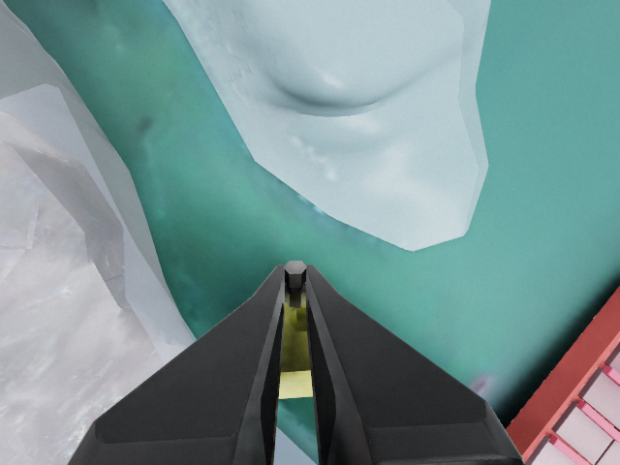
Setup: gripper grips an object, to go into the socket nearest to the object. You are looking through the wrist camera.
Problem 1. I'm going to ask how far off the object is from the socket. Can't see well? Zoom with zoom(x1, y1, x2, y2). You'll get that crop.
zoom(260, 250, 360, 350)
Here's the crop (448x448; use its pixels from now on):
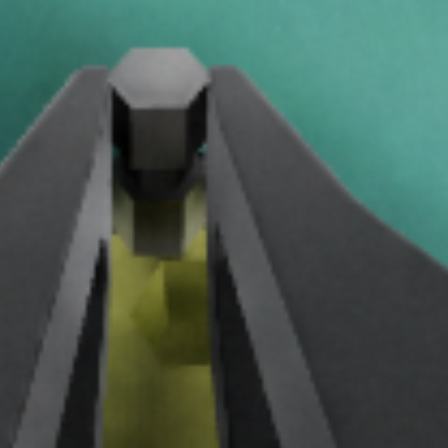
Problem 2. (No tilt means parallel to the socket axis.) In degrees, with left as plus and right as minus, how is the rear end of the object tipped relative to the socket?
-4°
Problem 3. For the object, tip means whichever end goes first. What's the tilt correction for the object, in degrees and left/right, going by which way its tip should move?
4° right
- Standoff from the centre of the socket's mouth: 5.3 mm
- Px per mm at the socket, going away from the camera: 9.0
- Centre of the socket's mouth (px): [194, 310]
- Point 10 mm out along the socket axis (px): [189, 251]
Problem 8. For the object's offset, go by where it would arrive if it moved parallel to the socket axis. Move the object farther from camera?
No
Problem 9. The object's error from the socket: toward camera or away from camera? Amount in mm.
Away from camera, 6.6 mm.
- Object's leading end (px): [157, 226]
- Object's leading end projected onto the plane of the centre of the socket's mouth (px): [161, 256]
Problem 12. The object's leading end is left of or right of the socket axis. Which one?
Left
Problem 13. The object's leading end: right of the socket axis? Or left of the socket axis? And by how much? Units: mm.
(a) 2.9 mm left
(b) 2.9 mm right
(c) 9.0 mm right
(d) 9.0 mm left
a
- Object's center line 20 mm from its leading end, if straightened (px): [143, 93]
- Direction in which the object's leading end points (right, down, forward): [-0.04, 0.86, 0.51]
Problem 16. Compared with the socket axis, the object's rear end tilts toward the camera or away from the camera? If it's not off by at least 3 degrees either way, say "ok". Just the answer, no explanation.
Away
